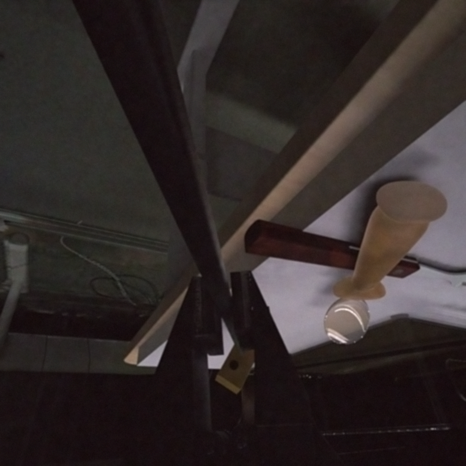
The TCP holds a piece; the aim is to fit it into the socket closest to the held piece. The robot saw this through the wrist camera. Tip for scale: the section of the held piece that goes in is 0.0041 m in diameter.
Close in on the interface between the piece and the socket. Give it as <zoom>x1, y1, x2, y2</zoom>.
<zoom>180, 310, 280, 410</zoom>
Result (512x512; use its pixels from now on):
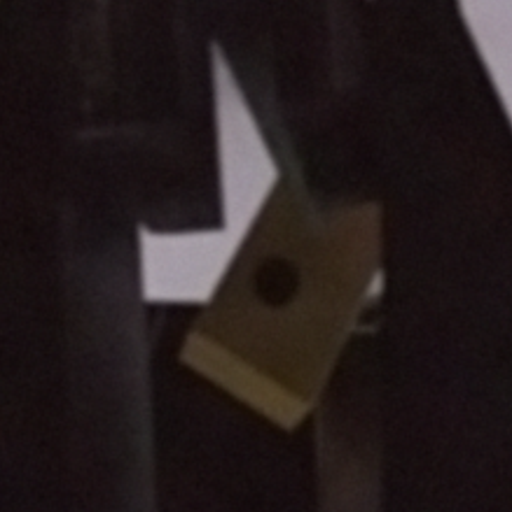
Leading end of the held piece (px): (317, 223)
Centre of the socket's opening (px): (276, 281)
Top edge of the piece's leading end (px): (317, 208)
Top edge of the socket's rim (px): (276, 255)
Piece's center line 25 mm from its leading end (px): (308, 197)
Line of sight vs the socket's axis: 12.5°
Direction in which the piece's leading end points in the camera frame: [0.07, 0.48, 0.87]
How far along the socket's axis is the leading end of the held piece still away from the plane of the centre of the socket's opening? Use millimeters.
Unclear from nearly end-on: probably 0 to 16 mm. A look from the side would settle it.
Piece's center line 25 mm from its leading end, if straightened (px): (344, 176)
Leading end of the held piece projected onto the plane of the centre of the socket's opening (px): (315, 226)
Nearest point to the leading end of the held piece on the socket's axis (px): (277, 278)
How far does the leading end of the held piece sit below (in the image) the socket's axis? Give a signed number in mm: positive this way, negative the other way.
-7.2
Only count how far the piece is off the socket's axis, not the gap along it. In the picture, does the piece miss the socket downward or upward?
It misses upward in the picture.
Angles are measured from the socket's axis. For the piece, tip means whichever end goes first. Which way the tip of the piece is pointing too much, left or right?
It points too much to the right.
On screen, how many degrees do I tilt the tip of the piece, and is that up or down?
5.6°, down
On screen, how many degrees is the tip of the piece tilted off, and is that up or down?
5.6°, up
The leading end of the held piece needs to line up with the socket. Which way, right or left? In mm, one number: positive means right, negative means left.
-5.5
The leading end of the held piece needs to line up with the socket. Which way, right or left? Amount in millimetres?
5.5 mm left
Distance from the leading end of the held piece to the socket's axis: 9.1 mm
